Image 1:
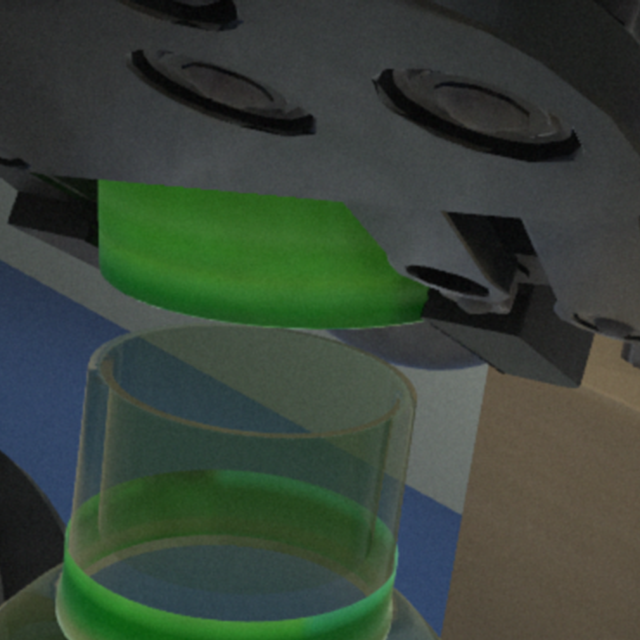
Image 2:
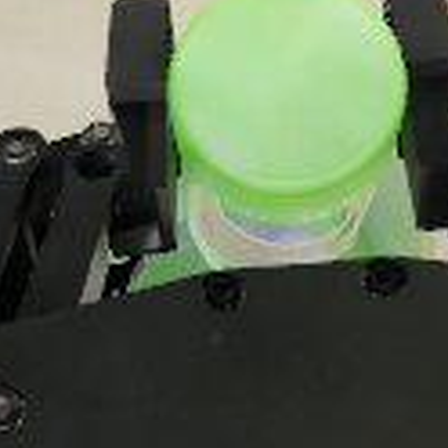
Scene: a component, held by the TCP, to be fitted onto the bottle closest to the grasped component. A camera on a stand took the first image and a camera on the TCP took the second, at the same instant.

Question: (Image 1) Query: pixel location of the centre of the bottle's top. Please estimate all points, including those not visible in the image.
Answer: (258, 377)
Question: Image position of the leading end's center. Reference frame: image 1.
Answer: (302, 272)
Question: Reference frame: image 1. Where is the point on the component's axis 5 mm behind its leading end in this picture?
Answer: (303, 210)
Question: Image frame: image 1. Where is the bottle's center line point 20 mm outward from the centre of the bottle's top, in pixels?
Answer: (286, 124)
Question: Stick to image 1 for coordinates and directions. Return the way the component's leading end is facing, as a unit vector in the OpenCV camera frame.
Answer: [-0.11, 0.93, 0.35]
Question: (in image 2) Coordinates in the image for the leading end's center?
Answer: (286, 118)
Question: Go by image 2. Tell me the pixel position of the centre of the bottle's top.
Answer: (287, 169)
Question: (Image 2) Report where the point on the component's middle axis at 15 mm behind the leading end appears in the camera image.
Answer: (283, 84)
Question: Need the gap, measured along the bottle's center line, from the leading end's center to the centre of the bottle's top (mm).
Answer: 8 mm
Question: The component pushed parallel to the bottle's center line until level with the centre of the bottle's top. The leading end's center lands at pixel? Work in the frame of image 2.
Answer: (282, 135)
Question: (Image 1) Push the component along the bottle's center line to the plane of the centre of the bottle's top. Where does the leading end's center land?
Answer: (291, 360)
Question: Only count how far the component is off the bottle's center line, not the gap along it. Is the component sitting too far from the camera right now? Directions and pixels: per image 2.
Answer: Yes
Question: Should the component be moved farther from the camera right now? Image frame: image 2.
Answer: No
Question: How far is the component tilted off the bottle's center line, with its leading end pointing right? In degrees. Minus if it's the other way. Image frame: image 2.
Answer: +4
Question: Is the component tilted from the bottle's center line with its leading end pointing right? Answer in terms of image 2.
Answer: Yes
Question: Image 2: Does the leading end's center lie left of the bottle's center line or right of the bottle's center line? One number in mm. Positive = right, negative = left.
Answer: -2
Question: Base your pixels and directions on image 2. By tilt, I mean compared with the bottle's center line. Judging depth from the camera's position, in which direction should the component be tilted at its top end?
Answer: Away from the camera's position
